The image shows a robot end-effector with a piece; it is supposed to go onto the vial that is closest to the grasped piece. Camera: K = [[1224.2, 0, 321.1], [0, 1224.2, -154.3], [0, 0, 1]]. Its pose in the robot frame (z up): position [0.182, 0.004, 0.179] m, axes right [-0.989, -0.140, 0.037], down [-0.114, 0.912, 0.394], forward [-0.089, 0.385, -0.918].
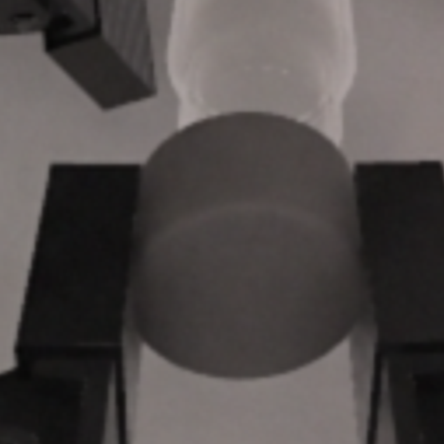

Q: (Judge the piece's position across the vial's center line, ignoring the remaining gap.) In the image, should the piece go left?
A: No
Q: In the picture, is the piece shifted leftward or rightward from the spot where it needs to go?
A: It's shifted leftward.
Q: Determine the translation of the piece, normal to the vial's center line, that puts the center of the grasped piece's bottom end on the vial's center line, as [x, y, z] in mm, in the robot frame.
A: [-1.3, -0.4, 0.0]
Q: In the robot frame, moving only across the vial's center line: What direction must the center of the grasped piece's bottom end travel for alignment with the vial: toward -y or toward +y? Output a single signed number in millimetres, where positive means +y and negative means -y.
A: -0.4
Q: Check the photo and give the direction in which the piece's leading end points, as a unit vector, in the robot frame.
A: [0.03, -0.06, -1.00]
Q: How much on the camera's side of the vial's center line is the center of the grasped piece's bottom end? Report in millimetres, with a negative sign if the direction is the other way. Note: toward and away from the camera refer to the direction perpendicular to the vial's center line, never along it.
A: -0.3
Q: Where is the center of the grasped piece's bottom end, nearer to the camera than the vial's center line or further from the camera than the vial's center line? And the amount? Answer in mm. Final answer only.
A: Further, 0.3 mm
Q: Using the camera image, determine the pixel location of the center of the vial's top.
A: (261,137)
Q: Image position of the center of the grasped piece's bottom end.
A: (245,195)
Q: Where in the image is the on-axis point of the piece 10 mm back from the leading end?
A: (245,279)
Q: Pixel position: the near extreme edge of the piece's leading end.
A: (247,106)
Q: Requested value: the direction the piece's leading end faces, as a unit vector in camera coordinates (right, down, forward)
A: [-0.05, -0.45, 0.89]
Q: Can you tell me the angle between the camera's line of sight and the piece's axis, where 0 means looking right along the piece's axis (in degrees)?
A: 43 degrees
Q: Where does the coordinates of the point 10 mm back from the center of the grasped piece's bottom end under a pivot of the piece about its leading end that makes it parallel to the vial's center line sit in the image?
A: (243,273)
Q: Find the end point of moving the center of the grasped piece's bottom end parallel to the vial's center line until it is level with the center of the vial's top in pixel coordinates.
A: (247,139)
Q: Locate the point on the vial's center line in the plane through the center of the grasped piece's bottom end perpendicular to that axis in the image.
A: (260,193)
